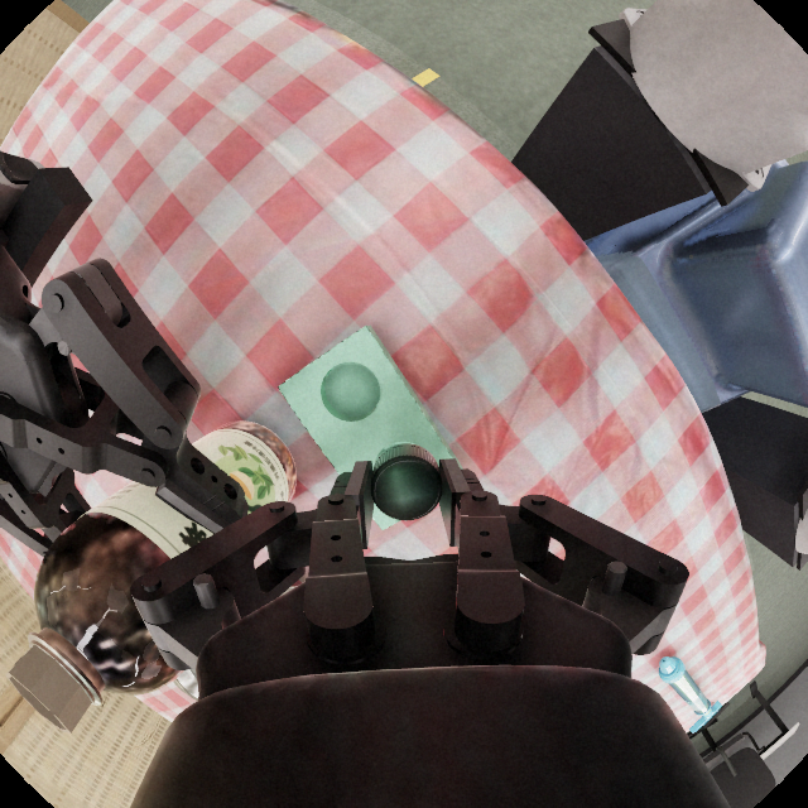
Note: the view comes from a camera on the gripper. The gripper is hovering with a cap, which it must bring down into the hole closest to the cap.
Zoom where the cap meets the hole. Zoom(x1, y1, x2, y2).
zoom(350, 350, 510, 510)
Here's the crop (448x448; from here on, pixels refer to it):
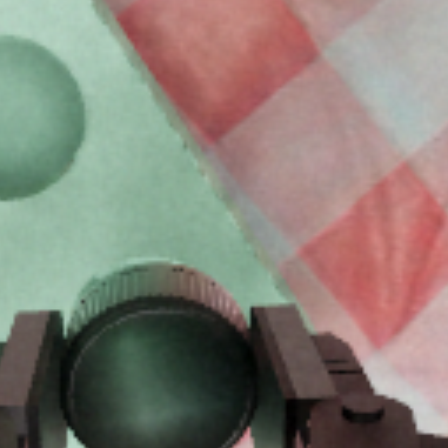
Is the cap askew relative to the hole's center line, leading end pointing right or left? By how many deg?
left, 0.6°
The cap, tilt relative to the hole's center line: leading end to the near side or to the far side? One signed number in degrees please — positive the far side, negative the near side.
1.4
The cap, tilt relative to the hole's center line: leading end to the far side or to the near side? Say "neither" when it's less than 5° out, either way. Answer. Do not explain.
neither
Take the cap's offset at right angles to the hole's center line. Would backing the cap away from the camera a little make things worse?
No
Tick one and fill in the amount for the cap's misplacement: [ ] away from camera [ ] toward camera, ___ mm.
Toward camera, 9.4 mm
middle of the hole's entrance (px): (148, 332)
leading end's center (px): (157, 349)
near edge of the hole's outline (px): (148, 256)
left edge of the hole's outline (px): (68, 332)
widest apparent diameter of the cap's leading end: 186 px
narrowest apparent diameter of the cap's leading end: 170 px
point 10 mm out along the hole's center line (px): (148, 353)
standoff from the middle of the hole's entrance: 29.8 mm
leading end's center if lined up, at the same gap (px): (148, 402)
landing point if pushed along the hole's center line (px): (156, 286)
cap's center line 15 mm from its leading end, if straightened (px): (158, 390)
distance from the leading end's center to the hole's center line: 9.5 mm
